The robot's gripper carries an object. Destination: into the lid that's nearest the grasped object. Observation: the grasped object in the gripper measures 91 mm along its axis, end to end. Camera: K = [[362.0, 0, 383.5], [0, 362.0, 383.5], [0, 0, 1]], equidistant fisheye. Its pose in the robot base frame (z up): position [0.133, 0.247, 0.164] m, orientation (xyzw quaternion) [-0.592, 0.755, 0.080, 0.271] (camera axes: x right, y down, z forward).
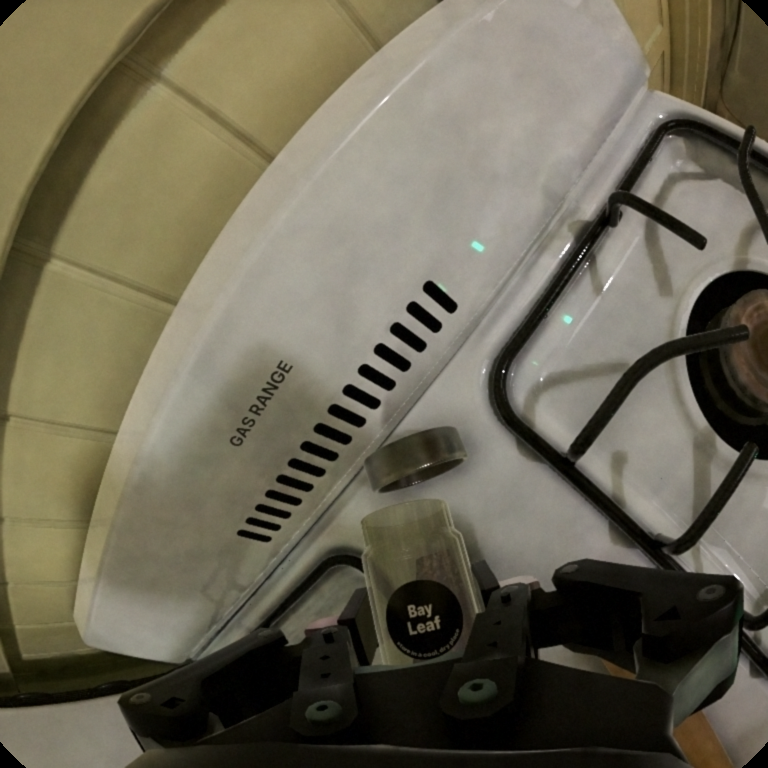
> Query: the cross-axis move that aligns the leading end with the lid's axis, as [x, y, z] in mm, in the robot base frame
[2.5, -12.1, -3.2]
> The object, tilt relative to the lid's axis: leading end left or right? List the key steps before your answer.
Leading end at (403, 514)
50 mm back along its center line: (431, 627)
If it were straight, that would be at (443, 620)
The difference has a component of 12.5 px left
At about 2.47 px/mm, that's 12.5 / 2.47 = 5.1 mm
Its tail end leans asin(5.1 / 50) = 6° that way, so its leading end points right
Answer: right
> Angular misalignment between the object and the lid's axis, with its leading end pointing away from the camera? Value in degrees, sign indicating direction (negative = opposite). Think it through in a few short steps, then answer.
If it were straight, the object would be seen about 87° from end-on
It's seen about 76° from end-on
Its tail end leans 87 - 76 = 11° toward the camera, so its leading end points away from the camera
Answer: 11
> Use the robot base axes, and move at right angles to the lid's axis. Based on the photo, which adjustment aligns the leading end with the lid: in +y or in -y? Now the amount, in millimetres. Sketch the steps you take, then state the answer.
Move right ≈ 12.5 mm, along [0.19, -0.88, -0.43]
Move away from the camera ≈ -2.5 mm, along [-0.08, 0.42, -0.90]
y: 12.5 × -0.88 + -2.5 × 0.42 = -12.0 mm
Answer: -y, 12.0 mm
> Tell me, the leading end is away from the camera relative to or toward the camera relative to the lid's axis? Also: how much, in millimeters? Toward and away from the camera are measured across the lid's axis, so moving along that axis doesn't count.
Hard to tell from this view: somewhere between 7.0 mm toward and 7.0 mm away. A closer look or another angle would help.
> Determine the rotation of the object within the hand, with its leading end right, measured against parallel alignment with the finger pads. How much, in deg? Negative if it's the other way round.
-1
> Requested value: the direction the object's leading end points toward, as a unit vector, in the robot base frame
[0.95, 0.20, -0.23]
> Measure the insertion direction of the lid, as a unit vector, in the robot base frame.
[0.98, 0.20, 0.01]
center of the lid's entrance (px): (421, 476)
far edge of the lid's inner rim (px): (421, 482)
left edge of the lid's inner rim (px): (378, 492)
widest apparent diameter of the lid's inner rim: 91 px
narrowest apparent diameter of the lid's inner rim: 11 px
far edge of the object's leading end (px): (408, 523)
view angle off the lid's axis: 83 degrees
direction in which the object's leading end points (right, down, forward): [-0.20, -0.79, 0.58]
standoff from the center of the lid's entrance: 12.5 mm
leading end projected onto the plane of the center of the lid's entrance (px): (394, 487)
